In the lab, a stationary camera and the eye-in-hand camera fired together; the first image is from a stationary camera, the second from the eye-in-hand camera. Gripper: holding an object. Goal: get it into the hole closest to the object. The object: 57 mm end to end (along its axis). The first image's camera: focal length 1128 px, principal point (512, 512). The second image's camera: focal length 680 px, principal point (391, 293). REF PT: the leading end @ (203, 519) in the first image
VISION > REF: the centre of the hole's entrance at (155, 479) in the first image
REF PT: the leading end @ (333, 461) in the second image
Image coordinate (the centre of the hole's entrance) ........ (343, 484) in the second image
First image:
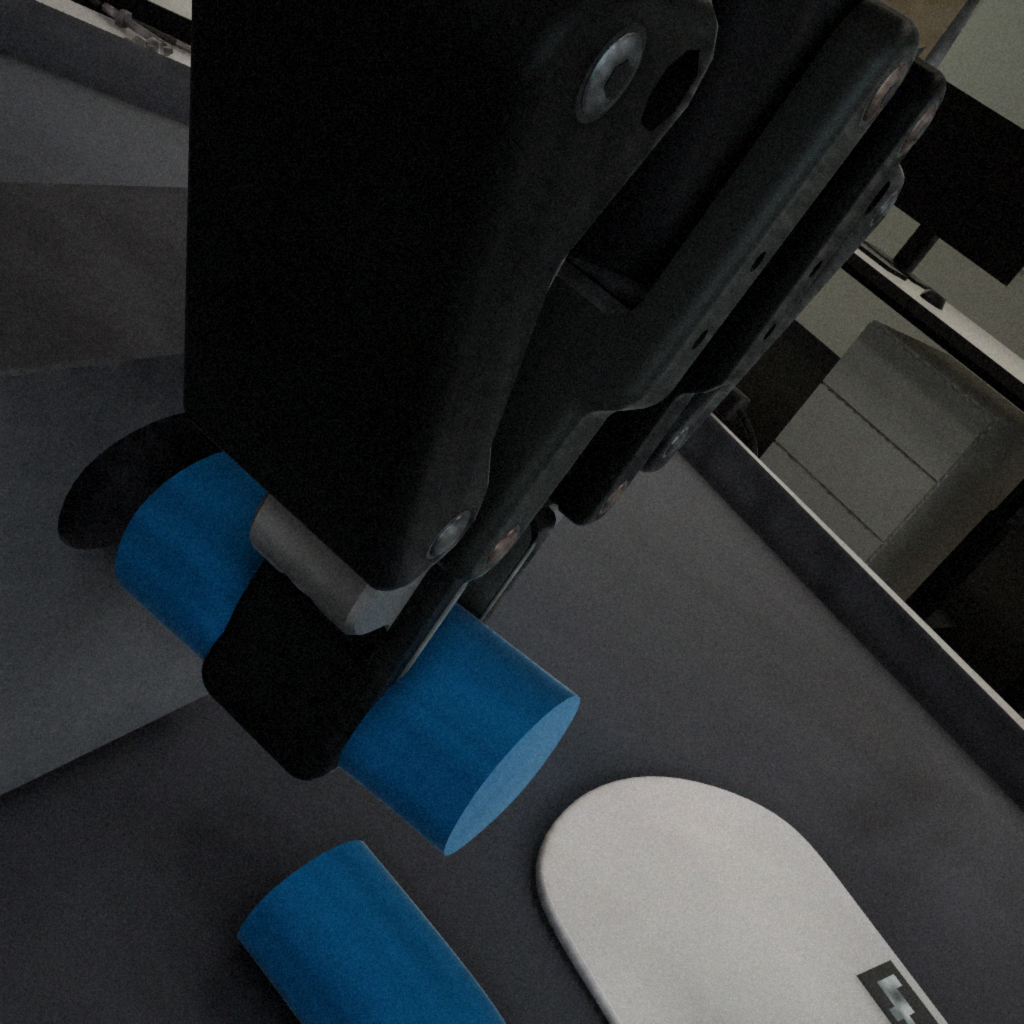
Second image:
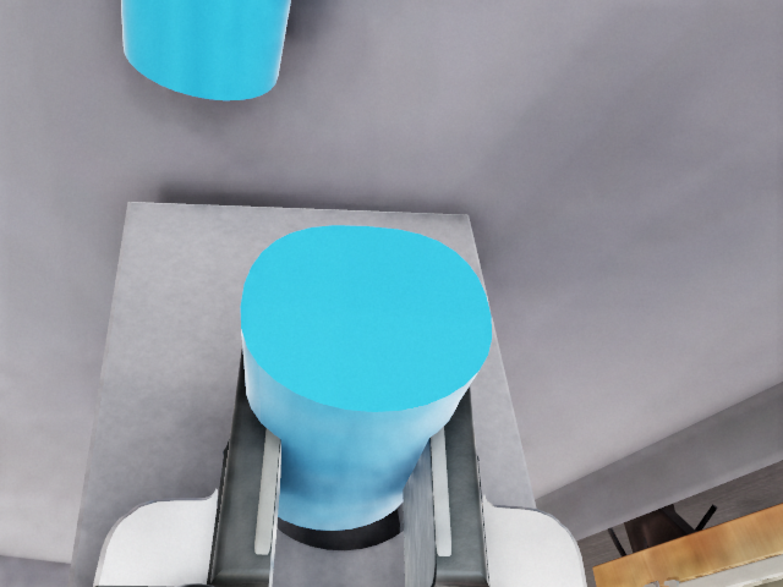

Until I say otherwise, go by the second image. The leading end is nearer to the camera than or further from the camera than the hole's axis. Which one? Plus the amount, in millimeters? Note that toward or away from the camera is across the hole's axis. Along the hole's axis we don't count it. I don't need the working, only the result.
further, 0.3 mm
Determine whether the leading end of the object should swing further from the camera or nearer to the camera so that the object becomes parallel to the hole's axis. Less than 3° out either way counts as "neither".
nearer
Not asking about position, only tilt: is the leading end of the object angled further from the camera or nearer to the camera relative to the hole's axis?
further
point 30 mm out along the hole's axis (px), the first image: (297, 622)
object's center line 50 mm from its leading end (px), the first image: (468, 739)
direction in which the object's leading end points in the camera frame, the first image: [-0.77, -0.57, 0.30]
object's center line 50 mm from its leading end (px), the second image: (373, 342)
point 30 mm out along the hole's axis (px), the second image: (364, 414)
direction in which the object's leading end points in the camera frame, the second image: [-0.17, 0.50, 0.85]
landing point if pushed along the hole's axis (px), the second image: (328, 478)
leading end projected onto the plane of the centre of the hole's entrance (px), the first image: (166, 482)
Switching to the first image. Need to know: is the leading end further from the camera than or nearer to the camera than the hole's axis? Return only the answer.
further
